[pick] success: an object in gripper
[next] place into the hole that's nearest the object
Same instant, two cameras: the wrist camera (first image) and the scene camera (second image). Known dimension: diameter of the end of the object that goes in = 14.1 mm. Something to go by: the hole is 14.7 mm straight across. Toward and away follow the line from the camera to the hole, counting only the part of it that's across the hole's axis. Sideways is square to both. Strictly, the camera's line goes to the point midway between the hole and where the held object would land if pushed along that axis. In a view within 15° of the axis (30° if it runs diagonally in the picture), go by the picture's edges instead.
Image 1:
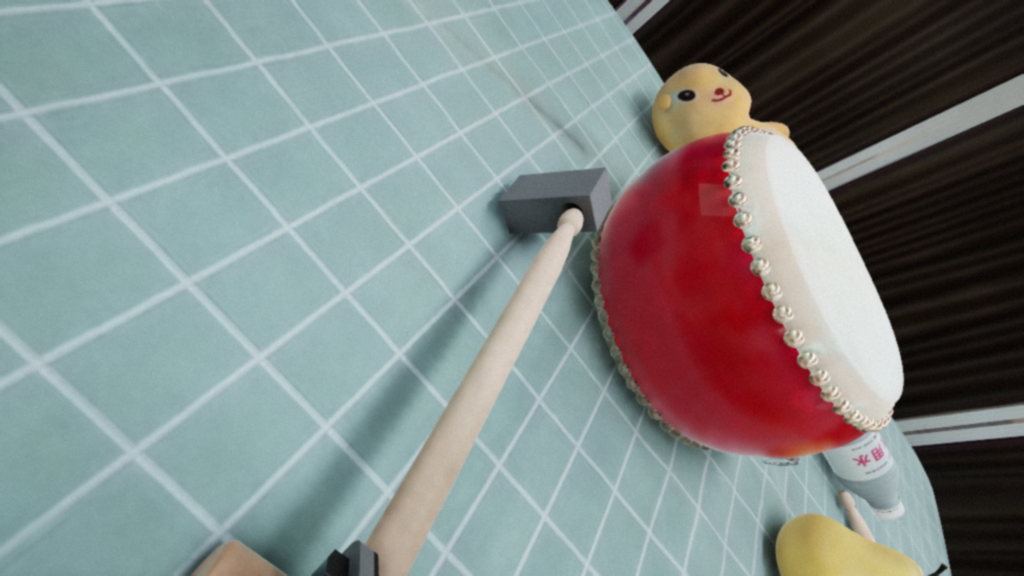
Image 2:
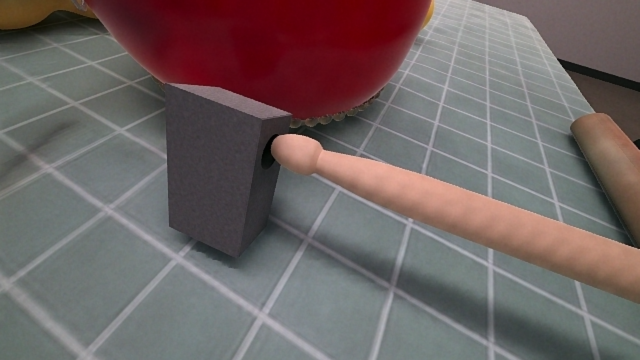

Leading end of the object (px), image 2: (274, 145)
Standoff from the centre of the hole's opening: 0.7 mm
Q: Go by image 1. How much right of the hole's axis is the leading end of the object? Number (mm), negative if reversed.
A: 2.3
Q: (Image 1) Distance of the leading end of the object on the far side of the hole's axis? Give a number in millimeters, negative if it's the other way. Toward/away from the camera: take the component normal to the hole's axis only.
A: -2.4
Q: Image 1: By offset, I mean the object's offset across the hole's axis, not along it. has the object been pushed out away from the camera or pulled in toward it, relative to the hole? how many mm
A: pulled in toward the camera, 2.4 mm
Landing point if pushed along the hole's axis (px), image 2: (272, 144)
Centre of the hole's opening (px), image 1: (571, 213)
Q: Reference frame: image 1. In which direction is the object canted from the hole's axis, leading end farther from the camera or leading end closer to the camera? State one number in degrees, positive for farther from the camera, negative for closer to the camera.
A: 1
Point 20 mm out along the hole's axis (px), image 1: (560, 231)
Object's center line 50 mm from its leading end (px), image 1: (549, 262)
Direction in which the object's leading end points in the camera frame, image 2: [-0.93, -0.35, 0.12]
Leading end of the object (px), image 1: (575, 213)
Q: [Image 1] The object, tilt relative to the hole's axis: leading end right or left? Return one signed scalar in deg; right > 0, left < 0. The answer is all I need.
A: -1
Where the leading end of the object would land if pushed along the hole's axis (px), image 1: (576, 212)
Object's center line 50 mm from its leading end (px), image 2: (402, 191)
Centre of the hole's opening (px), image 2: (271, 152)
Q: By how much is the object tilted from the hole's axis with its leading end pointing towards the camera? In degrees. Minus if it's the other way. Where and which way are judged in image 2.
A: 0
